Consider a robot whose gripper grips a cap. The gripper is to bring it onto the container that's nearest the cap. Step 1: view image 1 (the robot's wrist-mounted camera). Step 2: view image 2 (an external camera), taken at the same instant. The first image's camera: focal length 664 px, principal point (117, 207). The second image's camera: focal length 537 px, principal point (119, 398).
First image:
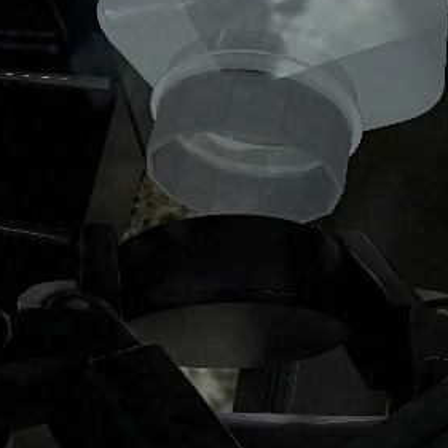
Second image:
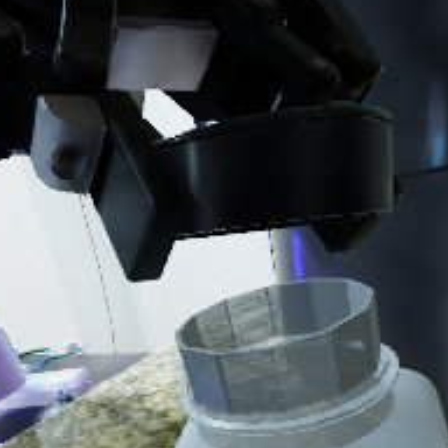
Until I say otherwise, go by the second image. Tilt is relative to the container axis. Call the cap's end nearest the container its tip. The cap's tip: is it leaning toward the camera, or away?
toward
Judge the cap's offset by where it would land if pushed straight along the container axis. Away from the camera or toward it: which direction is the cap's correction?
Away from the camera.
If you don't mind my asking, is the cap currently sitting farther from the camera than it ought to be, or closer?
closer
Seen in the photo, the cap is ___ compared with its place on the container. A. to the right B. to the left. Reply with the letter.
A
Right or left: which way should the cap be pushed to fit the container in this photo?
It should be pushed to the left.
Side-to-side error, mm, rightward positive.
2.0 mm
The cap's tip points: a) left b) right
a
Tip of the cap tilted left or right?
Left
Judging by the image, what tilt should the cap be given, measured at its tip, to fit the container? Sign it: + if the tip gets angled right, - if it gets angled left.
8.5°
